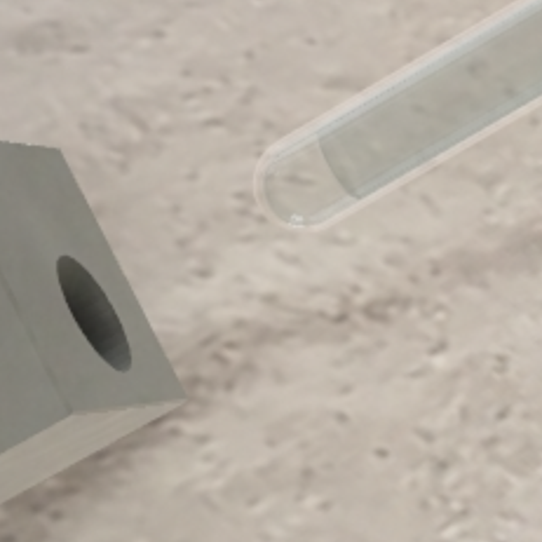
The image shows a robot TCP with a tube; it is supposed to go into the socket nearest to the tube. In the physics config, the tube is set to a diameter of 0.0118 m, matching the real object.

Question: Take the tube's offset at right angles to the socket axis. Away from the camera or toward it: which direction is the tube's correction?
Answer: Away from the camera.
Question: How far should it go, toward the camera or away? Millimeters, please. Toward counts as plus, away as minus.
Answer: -2 mm
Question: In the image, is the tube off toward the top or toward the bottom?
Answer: Top
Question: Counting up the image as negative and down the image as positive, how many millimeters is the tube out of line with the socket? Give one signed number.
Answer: -1 mm
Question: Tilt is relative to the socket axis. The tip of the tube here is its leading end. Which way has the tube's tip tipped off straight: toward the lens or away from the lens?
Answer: Away from the lens, by 3°.
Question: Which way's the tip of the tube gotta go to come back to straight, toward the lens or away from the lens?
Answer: Toward
